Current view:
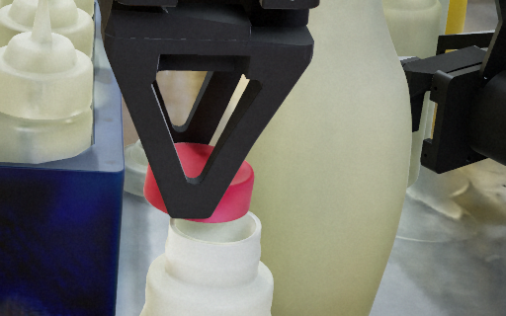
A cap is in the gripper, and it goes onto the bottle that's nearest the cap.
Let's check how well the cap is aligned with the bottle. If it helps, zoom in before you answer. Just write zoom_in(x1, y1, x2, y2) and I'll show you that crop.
zoom_in(90, 70, 330, 310)
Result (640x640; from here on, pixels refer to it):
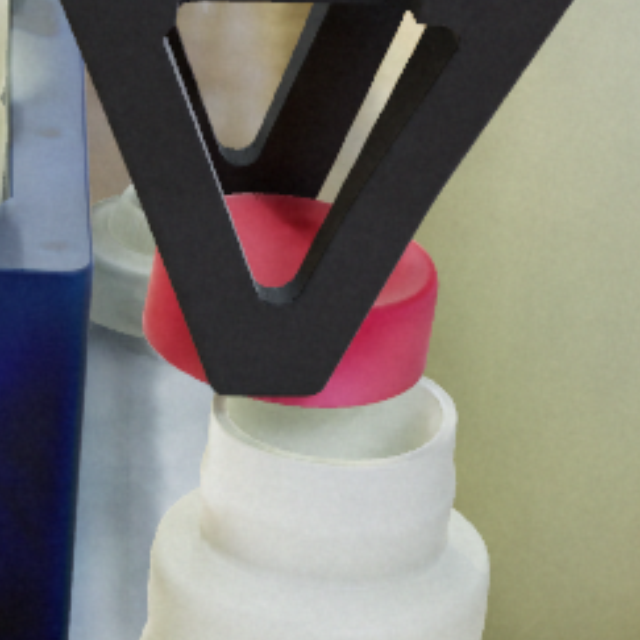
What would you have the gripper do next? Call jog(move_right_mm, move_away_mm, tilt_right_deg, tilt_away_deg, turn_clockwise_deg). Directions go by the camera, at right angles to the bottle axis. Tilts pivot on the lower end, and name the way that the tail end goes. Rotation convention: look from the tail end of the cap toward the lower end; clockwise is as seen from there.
jog(7.4, -10.8, -5, -1, 0)
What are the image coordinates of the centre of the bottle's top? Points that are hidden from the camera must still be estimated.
[334, 406]
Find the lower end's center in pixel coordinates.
[284, 342]
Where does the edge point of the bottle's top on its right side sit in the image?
[459, 417]
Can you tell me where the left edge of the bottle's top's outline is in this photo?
[209, 396]
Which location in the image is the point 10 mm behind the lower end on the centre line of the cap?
[295, 275]
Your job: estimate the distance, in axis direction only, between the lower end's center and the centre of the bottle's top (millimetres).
3 mm
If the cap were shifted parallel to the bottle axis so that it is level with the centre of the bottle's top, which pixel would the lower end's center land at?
[282, 365]
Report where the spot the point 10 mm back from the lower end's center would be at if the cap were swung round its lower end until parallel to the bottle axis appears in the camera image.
[289, 275]
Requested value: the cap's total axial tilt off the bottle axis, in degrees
4.8°
